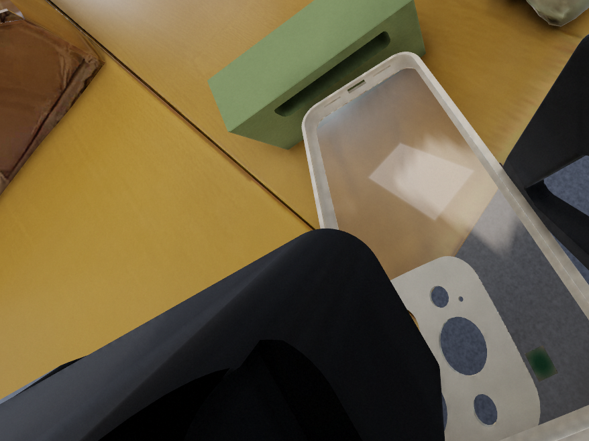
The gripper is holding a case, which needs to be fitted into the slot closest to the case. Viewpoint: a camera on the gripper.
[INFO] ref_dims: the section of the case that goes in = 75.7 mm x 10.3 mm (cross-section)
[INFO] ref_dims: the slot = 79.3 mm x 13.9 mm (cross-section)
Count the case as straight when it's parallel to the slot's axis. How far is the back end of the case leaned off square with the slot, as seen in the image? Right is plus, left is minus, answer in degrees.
-7°

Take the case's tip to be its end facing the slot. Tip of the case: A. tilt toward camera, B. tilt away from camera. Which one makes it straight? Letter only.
A

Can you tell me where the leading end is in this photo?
(355, 84)

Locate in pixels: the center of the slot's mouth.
(333, 76)

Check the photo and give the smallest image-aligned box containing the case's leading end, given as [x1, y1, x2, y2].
[307, 49, 403, 116]

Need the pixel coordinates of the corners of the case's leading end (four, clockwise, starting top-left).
(307, 107), (397, 49), (403, 61), (316, 116)

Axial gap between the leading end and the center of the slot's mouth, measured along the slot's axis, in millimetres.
11.9 mm

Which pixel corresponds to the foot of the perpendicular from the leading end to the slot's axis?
(342, 91)

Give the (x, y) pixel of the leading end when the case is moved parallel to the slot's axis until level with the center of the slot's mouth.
(345, 69)

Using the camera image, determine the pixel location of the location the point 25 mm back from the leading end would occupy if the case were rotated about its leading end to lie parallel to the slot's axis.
(377, 118)
